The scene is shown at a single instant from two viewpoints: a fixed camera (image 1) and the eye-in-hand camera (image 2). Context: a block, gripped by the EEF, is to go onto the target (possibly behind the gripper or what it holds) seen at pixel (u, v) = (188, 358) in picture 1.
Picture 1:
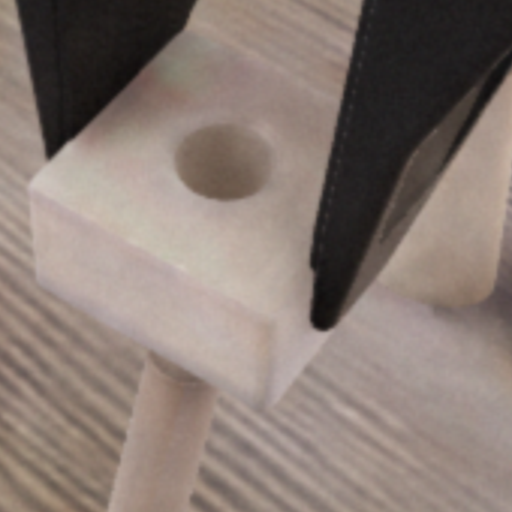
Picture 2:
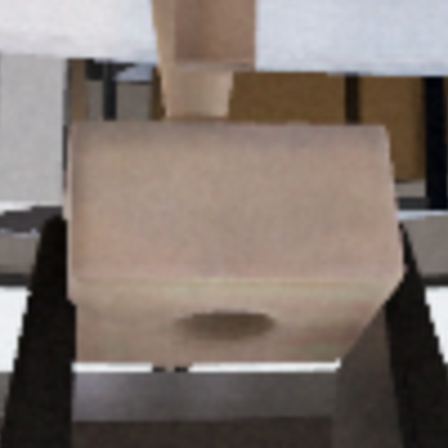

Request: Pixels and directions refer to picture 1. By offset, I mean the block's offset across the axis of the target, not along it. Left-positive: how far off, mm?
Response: -0.7 mm

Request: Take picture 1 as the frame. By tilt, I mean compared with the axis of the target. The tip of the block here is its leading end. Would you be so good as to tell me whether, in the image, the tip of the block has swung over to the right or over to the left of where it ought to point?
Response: It has swung 9° over to the right.

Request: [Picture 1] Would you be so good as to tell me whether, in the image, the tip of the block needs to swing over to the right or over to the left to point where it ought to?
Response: It needs to swing 9° over to the left.

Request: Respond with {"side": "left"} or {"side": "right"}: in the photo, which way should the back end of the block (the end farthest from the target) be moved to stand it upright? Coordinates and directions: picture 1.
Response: {"side": "right"}

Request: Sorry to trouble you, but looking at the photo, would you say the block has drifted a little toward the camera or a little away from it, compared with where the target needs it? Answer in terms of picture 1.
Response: away

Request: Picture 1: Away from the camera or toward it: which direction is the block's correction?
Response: Toward the camera.

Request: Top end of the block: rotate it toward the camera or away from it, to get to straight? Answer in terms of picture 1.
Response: Away

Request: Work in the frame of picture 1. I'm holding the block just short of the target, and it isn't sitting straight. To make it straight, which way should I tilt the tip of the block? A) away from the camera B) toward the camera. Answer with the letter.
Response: B

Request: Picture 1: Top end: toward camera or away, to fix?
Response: away
